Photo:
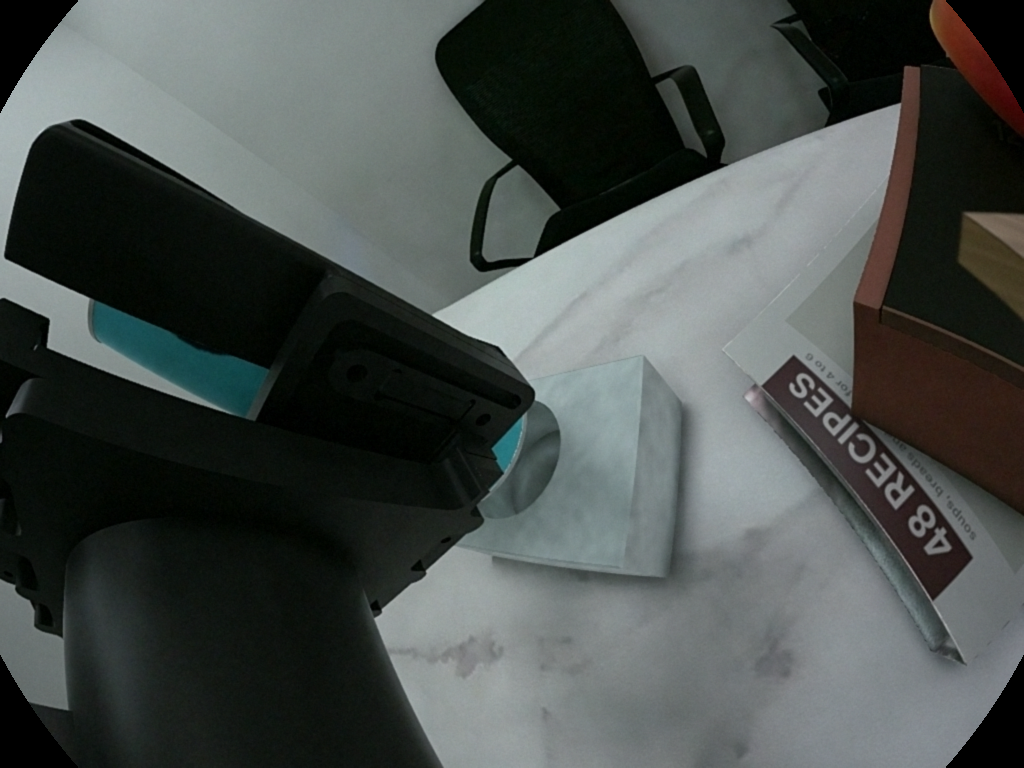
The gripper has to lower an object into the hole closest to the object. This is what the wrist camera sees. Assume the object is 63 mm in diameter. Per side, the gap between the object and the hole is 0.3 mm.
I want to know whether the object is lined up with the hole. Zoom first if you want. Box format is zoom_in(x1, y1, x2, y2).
zoom_in(350, 300, 610, 560)
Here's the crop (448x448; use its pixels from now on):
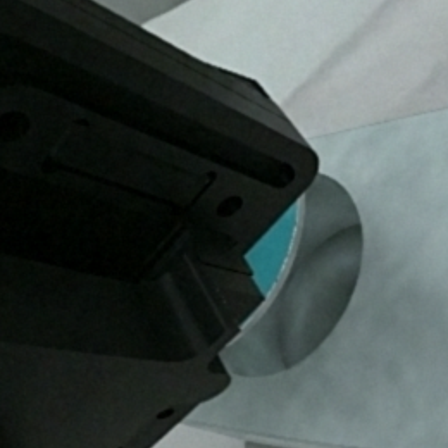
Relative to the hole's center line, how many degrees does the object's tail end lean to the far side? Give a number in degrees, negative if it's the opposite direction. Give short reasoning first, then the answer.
If it were straight, the object would be seen about 53° from end-on
It's seen about 55° from end-on
Its tail end leans 55 - 53 = 2° to the far side, so its leading end points to the near side
Answer: 2
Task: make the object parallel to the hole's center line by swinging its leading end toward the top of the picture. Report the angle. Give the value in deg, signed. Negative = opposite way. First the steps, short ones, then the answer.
Leading end at [218, 242]
10 mm back along its center line: [190, 229]
If it were straight, that would be at [191, 228]
The difference has a component of 1.5 px toward the bottom of the picture
At about 3.8 px/mm, that's 1.5 / 3.8 = 0.4 mm
Its tail end leans asin(0.4 / 10) = 2° that way, so its leading end points toward the top of the picture
Answer: -2
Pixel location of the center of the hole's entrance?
[272, 270]
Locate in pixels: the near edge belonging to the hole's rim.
[346, 307]
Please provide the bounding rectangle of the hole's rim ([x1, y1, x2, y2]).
[196, 171, 363, 376]
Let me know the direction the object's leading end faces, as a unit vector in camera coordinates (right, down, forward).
[0.69, 0.43, 0.58]
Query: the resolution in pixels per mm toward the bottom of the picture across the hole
3.4
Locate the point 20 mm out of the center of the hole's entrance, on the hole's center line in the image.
[223, 244]
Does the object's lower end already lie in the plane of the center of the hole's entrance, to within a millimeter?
No
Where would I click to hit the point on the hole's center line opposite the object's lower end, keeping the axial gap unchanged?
[219, 243]
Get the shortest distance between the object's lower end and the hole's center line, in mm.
0.7
